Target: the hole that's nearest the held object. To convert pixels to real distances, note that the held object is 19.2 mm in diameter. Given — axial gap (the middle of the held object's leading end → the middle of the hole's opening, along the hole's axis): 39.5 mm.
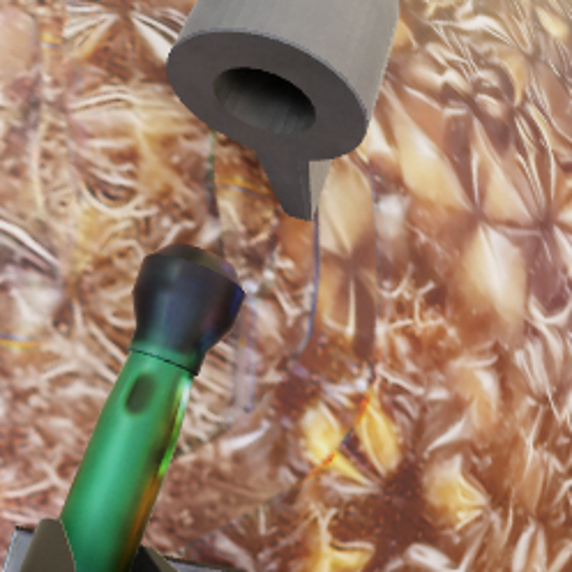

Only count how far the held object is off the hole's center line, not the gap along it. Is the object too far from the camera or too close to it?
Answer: Too close to the camera, by 5 mm.

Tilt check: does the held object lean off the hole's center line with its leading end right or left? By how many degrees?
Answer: Left, 2°

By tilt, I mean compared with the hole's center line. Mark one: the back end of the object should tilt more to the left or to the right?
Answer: left

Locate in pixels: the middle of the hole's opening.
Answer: [264, 102]

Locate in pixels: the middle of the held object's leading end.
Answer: [200, 260]

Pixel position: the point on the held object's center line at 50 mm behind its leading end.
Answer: [101, 525]

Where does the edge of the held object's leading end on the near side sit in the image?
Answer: [206, 247]

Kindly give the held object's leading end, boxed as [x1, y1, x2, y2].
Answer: [158, 239, 243, 279]

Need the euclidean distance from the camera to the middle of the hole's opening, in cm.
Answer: 12.0 cm

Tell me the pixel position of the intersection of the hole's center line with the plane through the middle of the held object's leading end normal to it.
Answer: [196, 266]

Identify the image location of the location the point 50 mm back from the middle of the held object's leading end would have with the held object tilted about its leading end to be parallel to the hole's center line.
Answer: [92, 521]

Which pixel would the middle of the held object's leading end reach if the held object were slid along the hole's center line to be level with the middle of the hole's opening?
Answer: [270, 90]
